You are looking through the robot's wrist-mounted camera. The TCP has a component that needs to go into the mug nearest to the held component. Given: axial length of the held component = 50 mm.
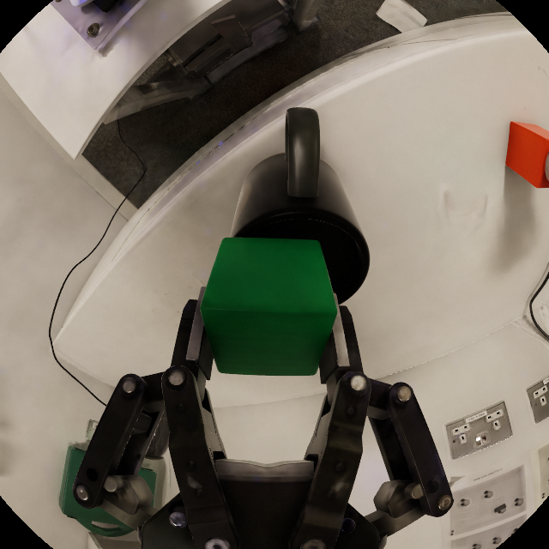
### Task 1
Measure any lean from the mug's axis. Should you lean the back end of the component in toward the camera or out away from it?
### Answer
away

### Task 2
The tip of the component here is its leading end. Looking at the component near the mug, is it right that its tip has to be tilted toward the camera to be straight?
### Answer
Yes

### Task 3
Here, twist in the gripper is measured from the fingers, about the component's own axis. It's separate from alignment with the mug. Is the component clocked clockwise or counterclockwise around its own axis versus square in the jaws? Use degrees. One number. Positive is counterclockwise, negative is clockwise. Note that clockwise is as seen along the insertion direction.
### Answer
+1

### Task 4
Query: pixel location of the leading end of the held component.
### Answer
x=269, y=275

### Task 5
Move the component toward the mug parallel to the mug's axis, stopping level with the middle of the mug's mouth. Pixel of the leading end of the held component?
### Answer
x=270, y=270

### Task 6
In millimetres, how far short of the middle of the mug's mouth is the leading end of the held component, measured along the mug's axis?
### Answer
3.6 mm

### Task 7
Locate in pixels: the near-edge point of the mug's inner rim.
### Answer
x=300, y=218

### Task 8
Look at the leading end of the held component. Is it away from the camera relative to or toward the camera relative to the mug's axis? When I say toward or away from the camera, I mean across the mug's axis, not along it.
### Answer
Toward

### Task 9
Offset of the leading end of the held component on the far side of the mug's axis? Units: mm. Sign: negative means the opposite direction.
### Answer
-4.3

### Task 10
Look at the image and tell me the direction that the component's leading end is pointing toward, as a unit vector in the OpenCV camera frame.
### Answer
[0.00, -0.63, 0.78]

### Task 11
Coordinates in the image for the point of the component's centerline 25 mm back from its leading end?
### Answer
x=269, y=307

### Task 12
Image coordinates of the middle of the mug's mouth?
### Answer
x=298, y=275
